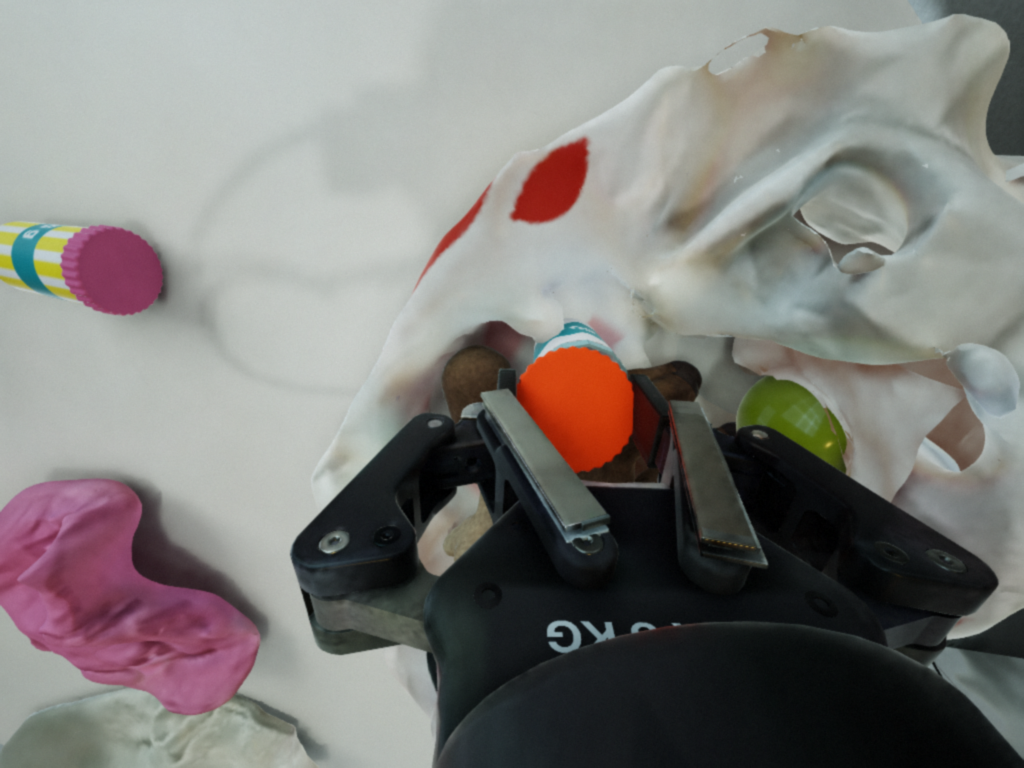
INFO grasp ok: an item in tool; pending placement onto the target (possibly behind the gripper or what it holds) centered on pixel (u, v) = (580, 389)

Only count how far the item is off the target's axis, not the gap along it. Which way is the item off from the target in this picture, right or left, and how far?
Left, 6 mm
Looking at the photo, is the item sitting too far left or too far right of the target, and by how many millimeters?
Too far left, 6 mm
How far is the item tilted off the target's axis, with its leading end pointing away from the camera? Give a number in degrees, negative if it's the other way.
+26
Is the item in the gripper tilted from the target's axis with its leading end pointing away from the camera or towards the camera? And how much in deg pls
26 deg away
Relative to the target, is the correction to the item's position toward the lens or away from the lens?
Away from the lens
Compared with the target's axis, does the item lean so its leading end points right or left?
Left
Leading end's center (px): [571, 408]
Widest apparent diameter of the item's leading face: 123 px
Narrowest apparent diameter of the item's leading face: 120 px
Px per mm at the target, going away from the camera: 1.9
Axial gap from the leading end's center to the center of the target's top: 20 mm
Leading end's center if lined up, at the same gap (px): [588, 411]
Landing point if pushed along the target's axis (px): [565, 386]
